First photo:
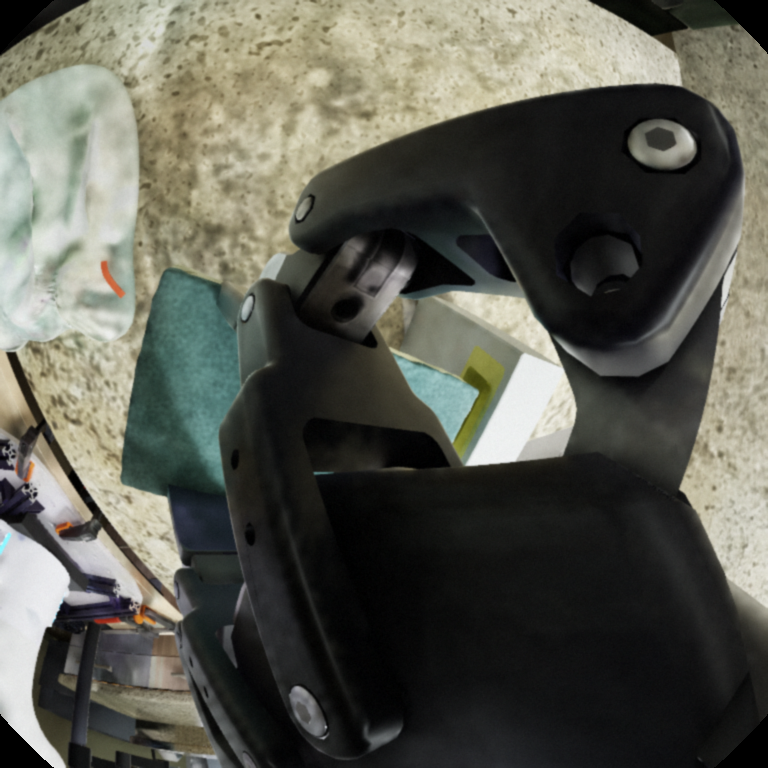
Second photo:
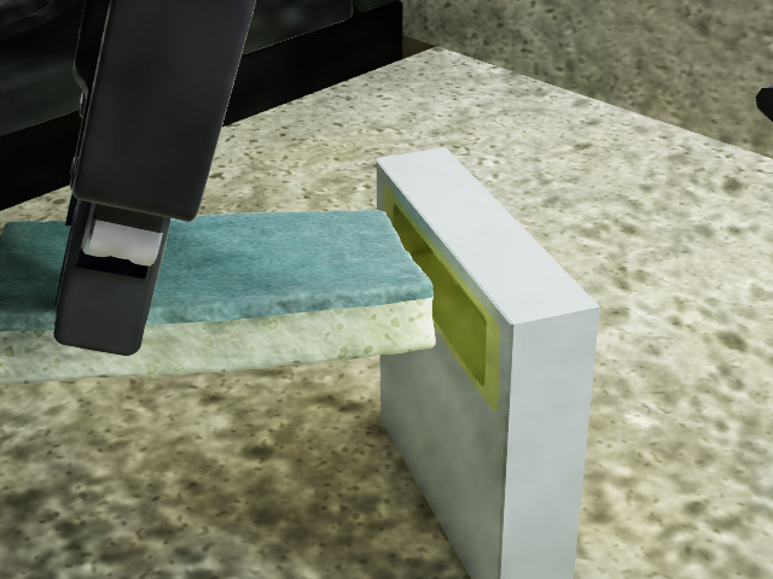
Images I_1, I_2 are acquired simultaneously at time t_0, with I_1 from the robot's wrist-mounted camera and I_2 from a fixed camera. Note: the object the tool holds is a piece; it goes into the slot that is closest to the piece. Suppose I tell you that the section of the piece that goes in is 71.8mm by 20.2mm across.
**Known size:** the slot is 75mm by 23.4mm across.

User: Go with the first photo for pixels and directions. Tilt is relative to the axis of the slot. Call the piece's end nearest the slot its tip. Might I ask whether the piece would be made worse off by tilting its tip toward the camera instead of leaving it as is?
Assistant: No
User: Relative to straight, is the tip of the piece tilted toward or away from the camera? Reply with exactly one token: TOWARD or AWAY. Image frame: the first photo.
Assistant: AWAY
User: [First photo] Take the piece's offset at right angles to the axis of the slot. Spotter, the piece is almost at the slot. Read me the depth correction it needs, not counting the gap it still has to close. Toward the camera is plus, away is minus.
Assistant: -5.6 mm
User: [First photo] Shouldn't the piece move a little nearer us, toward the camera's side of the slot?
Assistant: No
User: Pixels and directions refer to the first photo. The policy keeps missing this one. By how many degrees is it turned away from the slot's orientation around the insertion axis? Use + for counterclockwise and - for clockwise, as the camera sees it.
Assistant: 10°
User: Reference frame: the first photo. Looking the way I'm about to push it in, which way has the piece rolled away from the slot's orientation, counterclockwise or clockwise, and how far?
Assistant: Counterclockwise, 10°.
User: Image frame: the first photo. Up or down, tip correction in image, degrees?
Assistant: Up 4°
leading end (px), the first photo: (431, 458)
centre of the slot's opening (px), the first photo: (443, 447)
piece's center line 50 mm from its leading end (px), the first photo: (321, 430)
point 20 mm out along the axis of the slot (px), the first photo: (403, 441)
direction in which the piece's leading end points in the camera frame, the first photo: [0.84, 0.30, 0.46]
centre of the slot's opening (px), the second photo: (435, 289)
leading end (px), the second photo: (410, 274)
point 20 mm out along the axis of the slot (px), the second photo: (371, 301)
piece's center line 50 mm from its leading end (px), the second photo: (236, 284)
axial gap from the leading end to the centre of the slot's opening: 8.5 mm
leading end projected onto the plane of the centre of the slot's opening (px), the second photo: (437, 269)
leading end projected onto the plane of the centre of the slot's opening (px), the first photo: (448, 460)
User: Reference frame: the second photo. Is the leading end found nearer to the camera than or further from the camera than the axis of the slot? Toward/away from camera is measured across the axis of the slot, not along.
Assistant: nearer
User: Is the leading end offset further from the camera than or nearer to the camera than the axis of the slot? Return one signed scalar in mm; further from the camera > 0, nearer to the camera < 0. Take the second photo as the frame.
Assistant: -5.2
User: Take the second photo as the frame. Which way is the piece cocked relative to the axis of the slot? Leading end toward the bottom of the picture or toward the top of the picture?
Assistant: down
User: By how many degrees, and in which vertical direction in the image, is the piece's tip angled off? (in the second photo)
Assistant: 7° down
